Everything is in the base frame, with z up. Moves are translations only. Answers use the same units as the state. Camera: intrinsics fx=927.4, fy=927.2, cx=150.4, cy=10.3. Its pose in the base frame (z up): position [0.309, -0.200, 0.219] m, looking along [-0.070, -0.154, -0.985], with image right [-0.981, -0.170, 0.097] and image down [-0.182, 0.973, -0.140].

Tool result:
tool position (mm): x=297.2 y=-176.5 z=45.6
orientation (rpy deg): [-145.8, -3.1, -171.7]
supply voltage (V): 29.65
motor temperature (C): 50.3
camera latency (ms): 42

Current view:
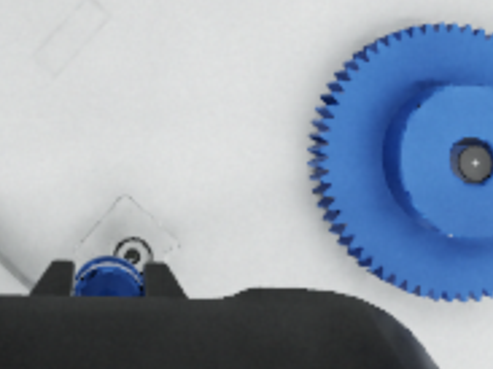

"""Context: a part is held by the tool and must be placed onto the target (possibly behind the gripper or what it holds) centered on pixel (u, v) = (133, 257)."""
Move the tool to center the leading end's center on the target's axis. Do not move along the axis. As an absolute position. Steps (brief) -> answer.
Now at x=297.2 y=-176.5 z=45.6
Move by x=-5.1 y=-5.5 z=0.0
x: 297.2 - 5.1 = 292.1
y: -176.5 - 5.5 = -182.0
z: 45.6 + 0.0 = 45.6
Answer: x=292.1 y=-182.0 z=45.6
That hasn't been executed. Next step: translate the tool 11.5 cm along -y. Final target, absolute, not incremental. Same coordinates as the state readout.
x=297.2 y=-291.5 z=45.6
